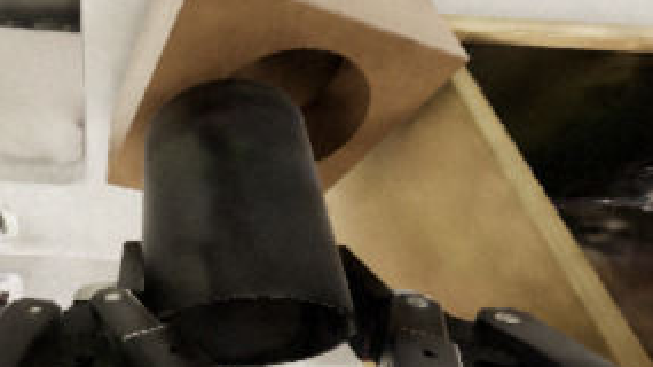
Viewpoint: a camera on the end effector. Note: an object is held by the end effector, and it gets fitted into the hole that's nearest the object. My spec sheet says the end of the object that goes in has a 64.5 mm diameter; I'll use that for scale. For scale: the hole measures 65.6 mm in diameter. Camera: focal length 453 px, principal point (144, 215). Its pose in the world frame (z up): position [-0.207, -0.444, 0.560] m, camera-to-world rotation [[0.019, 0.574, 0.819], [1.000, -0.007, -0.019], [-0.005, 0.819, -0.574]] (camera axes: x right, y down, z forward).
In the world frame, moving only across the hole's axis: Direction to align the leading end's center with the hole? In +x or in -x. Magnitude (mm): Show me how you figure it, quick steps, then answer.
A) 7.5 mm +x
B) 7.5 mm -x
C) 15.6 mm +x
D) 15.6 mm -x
Move right ≈ 24.1 mm, along [-0.29, 0.96, 0.00]
Move away from the camera ≈ -0.5 mm, along [0.96, 0.29, 0.00]
x: 24.1 × -0.29 + -0.5 × 0.96 = -7.5 mm
Final answer: B
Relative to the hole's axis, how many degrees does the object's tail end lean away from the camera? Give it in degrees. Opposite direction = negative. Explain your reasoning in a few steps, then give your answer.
Leading end at (221, 138)
50 mm back along its center line: (233, 244)
If it were straight, that would be at (235, 243)
The difference has a component of 0.9 px away from the camera
At about 1.51 px/mm, that's 0.9 / 1.51 = 0.6 mm
Its tail end leans asin(0.6 / 50) = 1° that way, so its leading end points toward the camera
Final answer: +1
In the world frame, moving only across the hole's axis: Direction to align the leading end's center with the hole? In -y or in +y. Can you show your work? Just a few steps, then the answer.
Move right ≈ 24.1 mm, along [-0.29, 0.96, 0.00]
Move away from the camera ≈ -0.5 mm, along [0.96, 0.29, 0.00]
y: 24.1 × 0.96 + -0.5 × 0.29 = 23.0 mm
Final answer: +y
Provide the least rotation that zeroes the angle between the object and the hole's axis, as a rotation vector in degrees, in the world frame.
[-1, -1, 0]
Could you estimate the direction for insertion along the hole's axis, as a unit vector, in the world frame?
[0.00, 0.00, -1.00]
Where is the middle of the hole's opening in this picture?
(281, 120)
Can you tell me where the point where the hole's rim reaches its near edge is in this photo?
(274, 52)
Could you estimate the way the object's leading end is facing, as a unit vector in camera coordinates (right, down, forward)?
[0.01, -0.83, 0.56]
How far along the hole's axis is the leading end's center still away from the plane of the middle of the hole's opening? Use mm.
1.9 mm
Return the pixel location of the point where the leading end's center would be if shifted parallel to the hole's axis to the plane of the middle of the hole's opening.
(221, 135)
